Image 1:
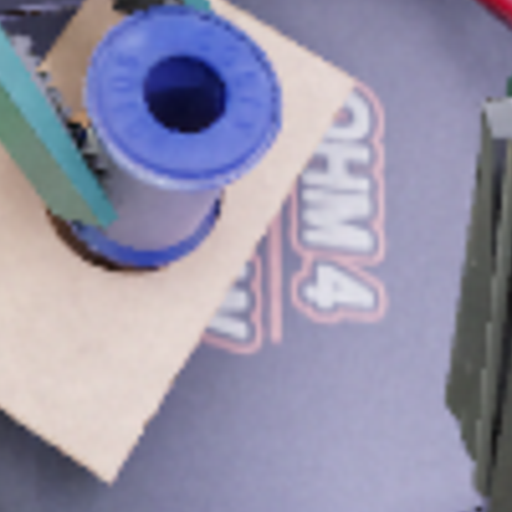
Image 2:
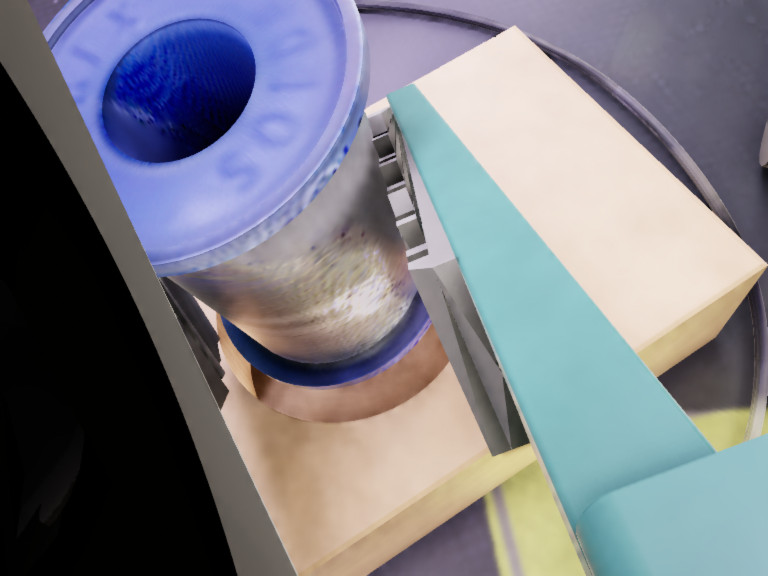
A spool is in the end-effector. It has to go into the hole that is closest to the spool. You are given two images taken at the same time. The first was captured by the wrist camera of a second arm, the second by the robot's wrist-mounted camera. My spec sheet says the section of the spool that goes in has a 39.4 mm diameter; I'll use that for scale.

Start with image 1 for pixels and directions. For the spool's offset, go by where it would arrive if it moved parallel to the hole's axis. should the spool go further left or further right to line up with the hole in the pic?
further left
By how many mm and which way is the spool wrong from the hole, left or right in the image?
2.0 mm right
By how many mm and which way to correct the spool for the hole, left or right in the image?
2.0 mm left
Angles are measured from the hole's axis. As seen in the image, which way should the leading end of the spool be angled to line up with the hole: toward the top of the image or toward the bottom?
top
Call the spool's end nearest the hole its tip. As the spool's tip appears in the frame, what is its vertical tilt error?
Tip tilted down
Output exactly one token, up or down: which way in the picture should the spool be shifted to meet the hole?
up
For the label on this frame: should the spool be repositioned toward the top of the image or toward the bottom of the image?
Top
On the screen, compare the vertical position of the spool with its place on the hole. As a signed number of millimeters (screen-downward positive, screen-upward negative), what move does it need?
-1.8 mm
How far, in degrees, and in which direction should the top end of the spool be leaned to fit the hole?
5° to the left
